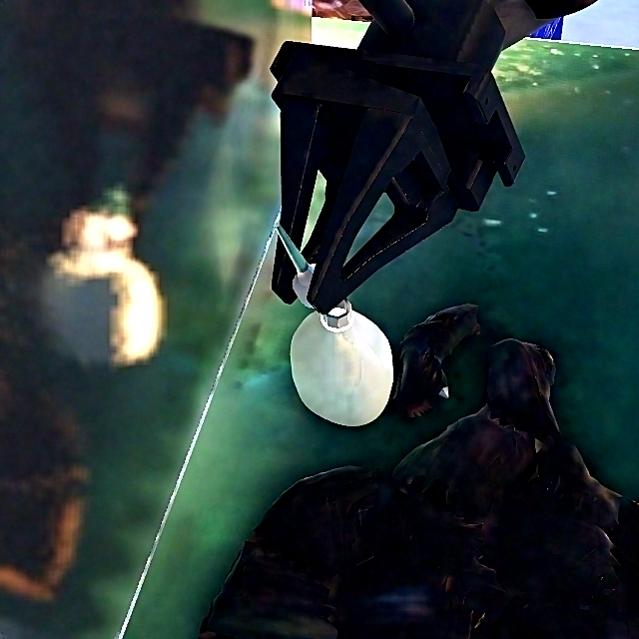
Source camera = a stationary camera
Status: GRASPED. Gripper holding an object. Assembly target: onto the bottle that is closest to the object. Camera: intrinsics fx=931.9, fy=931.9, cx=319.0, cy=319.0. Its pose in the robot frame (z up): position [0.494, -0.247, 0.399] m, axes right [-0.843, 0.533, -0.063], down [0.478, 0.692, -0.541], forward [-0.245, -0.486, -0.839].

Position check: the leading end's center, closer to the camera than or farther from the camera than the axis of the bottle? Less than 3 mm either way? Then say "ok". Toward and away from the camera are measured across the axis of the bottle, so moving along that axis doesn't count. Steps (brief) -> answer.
Leading end at (318, 292), bottle at (336, 306)
Gap along the axis ≈ 4.4 mm
Pushed straight on, it lands at (319, 298)
Its miss has a component of 10.1 px farther from the camera
Scale that way ≈ 1.97 px/mm
Offset = 10.1 / 1.97 = 5.1 mm
Answer: Farther
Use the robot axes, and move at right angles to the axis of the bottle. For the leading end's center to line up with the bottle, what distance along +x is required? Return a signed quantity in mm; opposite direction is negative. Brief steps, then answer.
Move right ≈ 7.0 mm, along [-0.88, 0.47, 0.00]
Move farther from the camera ≈ -5.1 mm, along [-0.47, -0.88, 0.00]
x: 7.0 × -0.88 + -5.1 × -0.47 = -3.8 mm
Answer: -3.8
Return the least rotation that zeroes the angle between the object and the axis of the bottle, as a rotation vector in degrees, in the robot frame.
[-9, -13, 0]
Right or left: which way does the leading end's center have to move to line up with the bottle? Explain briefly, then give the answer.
Leading end at (318, 292), bottle at (336, 306)
Gap along the axis ≈ 4.4 mm
Pushed straight on, it lands at (319, 298)
Its miss has a component of 16.8 px left
Scale that way ≈ 2.38 px/mm
Offset = 16.8 / 2.38 = 7.1 mm
Answer: Right
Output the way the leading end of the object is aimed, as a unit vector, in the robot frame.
[-0.22, 0.16, -0.96]
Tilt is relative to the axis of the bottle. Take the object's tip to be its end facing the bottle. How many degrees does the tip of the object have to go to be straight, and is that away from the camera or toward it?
2°, away from the camera
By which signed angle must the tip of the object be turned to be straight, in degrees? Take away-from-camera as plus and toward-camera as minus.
+2°
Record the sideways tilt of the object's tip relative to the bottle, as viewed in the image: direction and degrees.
Right, 16°
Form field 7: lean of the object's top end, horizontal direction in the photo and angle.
Left, 16°
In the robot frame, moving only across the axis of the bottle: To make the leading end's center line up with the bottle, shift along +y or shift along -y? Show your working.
Move right ≈ 7.0 mm, along [-0.88, 0.47, 0.00]
Move farther from the camera ≈ -5.1 mm, along [-0.47, -0.88, 0.00]
y: 7.0 × 0.47 + -5.1 × -0.88 = 7.8 mm
Answer: +y
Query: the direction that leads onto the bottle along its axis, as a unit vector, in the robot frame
[0.00, 0.00, -1.00]
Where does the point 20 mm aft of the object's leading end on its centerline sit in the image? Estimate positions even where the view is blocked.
(301, 265)
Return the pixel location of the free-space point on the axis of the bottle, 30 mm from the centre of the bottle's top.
(333, 264)
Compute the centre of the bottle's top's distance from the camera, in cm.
39.0 cm
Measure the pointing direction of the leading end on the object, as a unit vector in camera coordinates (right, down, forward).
[0.34, 0.52, 0.78]
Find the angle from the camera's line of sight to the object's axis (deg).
40
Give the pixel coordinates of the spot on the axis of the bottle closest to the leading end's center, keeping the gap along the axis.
(336, 300)
